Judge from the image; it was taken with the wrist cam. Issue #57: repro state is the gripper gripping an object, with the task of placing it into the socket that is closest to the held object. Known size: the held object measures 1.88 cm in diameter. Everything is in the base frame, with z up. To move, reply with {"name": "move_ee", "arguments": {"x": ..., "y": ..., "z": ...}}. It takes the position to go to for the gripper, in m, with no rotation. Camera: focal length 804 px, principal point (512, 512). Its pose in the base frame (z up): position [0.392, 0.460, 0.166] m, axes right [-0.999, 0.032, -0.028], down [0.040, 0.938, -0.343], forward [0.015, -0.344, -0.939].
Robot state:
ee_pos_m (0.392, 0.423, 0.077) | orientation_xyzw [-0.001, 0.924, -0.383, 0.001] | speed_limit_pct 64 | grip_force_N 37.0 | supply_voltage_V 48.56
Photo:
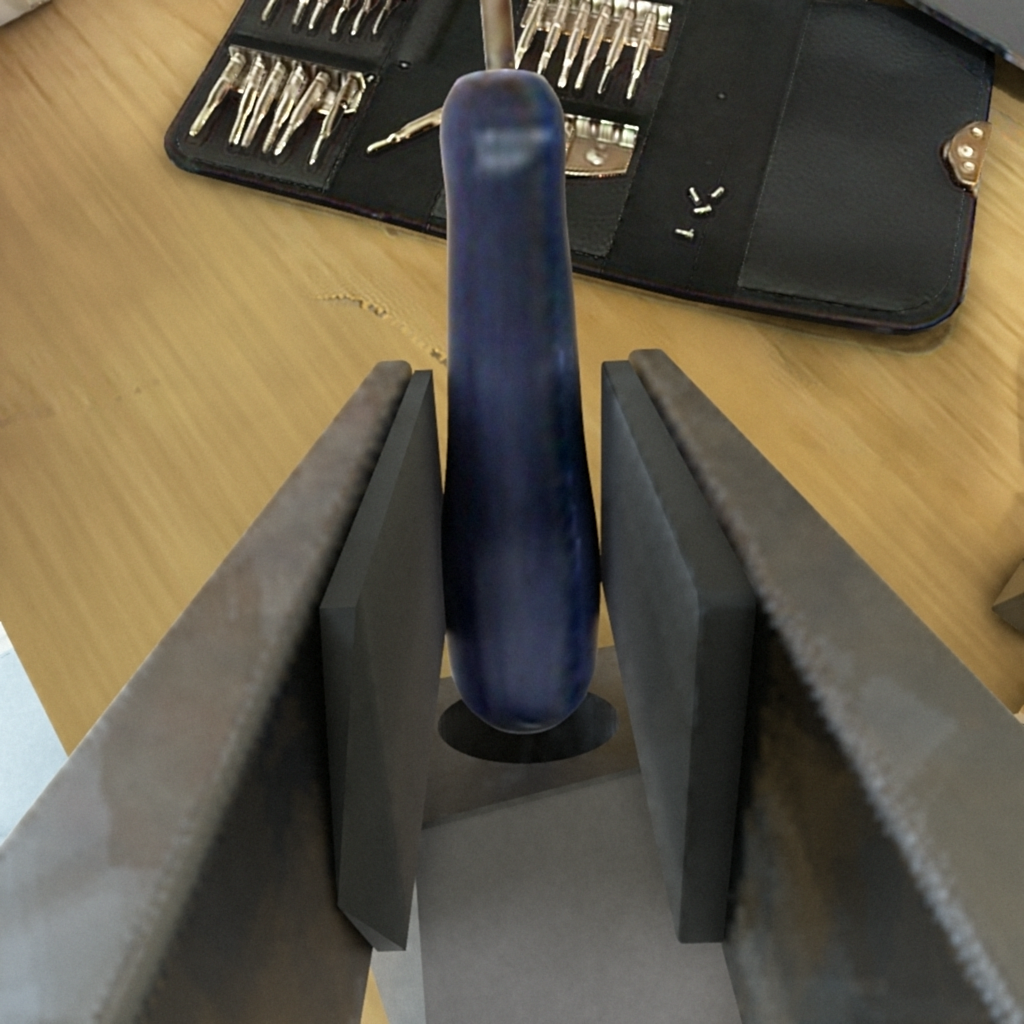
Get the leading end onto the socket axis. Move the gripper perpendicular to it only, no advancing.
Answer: {"name": "move_ee", "arguments": {"x": 0.392, "y": 0.422, "z": 0.075}}
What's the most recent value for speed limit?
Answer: 64%
